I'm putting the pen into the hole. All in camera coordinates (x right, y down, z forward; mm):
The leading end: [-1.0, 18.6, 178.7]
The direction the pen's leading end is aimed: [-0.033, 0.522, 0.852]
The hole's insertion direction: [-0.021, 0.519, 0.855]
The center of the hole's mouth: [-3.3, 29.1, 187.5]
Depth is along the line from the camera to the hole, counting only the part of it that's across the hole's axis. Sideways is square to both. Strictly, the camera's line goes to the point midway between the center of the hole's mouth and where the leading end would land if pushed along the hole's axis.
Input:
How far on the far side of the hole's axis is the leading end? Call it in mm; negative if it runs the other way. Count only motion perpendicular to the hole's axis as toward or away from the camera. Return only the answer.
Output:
4.5
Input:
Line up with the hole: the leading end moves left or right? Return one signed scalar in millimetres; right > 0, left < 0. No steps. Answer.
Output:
-2.0
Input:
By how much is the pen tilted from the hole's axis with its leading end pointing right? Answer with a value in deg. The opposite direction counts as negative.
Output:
-1
